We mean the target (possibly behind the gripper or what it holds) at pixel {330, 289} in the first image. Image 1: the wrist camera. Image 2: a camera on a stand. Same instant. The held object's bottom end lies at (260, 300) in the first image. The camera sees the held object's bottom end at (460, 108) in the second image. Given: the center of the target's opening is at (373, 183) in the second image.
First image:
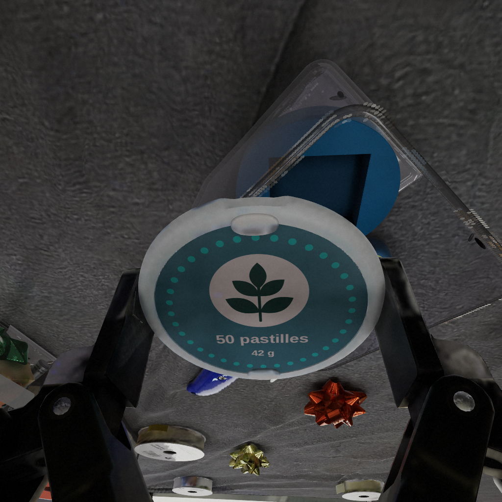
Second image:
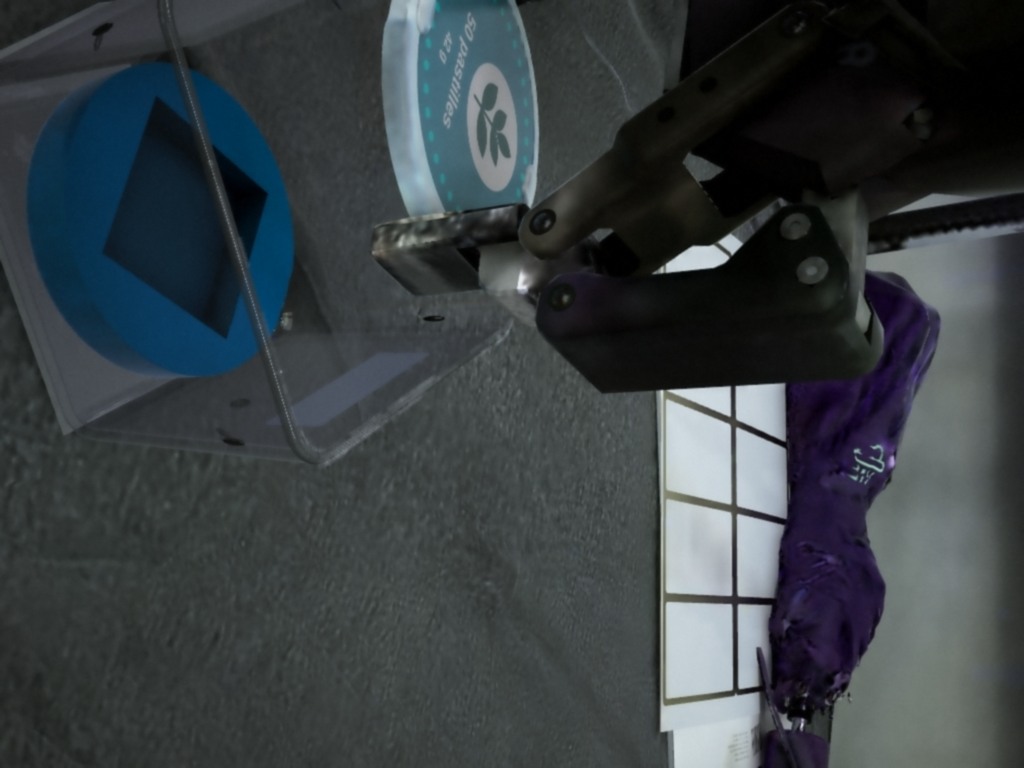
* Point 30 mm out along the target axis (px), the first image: (343, 366)
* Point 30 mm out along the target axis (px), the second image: (487, 161)
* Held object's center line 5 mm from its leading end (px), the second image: (480, 106)
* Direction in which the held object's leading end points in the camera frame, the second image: [-0.92, 0.00, 0.38]
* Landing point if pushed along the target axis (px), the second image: (417, 118)
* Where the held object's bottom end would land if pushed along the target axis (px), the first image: (260, 272)

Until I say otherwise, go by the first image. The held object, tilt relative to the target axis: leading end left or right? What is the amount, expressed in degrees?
Left, 1.5°

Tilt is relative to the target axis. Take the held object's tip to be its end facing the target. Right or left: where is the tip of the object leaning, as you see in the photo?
left

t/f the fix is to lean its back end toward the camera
false

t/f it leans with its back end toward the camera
true

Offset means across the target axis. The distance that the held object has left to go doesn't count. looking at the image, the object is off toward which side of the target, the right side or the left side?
the left side

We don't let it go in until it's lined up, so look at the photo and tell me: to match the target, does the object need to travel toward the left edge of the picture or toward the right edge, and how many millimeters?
Toward the right edge, 24.5 mm

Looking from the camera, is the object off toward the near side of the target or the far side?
Near side
